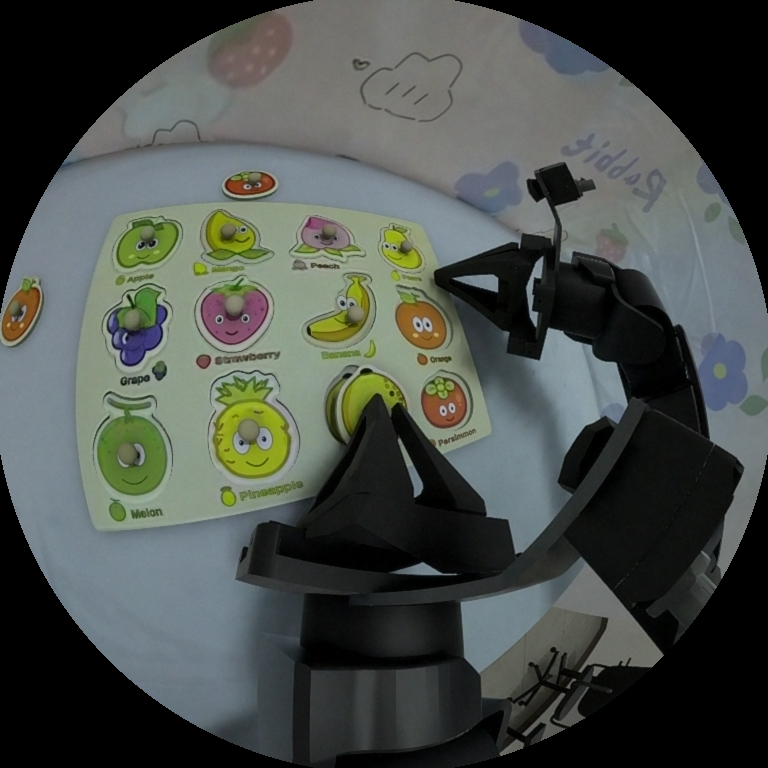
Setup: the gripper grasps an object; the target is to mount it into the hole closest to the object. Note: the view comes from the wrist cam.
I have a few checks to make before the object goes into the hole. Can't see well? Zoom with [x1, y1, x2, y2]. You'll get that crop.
[270, 340, 440, 510]
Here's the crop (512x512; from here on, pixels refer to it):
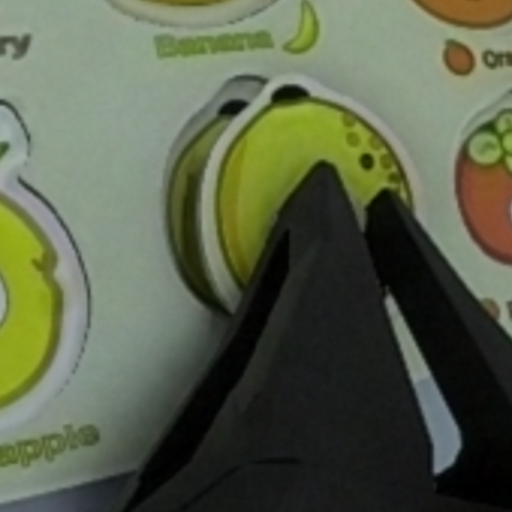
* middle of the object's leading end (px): (313,221)
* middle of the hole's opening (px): (276,211)
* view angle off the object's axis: 24.6°
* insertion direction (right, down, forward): [-0.46, 0.26, 0.85]
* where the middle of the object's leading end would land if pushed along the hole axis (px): (295,228)
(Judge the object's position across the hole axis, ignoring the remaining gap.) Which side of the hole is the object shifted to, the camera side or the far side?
The far side, 2.6 mm.
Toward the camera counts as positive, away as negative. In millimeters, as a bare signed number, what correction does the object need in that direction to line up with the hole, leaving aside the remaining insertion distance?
2.6
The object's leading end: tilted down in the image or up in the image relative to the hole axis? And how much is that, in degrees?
up, 2.8°
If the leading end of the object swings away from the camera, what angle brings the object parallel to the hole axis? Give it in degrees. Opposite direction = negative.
-3.0
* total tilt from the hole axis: 4.1°
